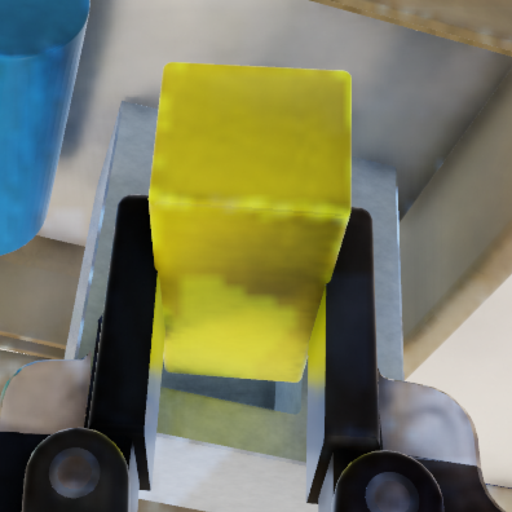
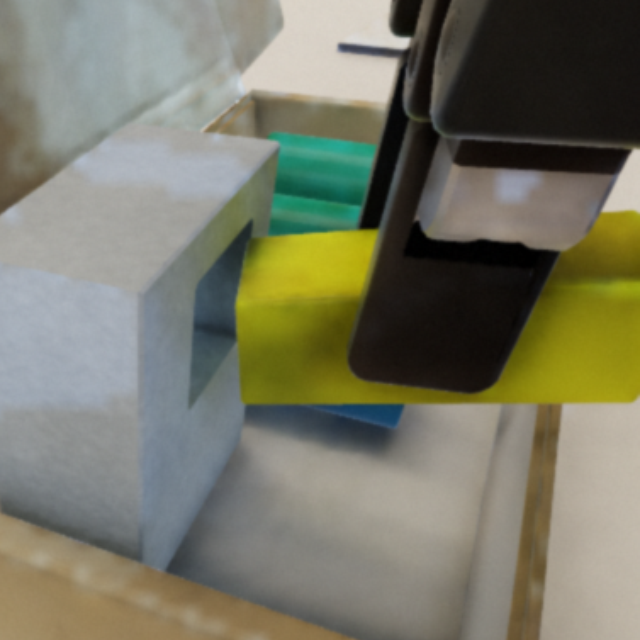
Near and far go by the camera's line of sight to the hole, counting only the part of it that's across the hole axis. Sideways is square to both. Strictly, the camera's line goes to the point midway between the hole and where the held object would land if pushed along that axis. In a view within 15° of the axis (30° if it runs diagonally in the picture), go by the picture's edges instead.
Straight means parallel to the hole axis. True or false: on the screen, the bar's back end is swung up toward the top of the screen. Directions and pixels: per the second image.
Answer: True
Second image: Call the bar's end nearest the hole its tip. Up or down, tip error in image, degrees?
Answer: Down 14°
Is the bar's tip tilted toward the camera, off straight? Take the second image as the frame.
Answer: Yes.
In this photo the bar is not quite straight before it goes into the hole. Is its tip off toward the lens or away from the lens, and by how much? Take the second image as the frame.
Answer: Toward the lens, 8°
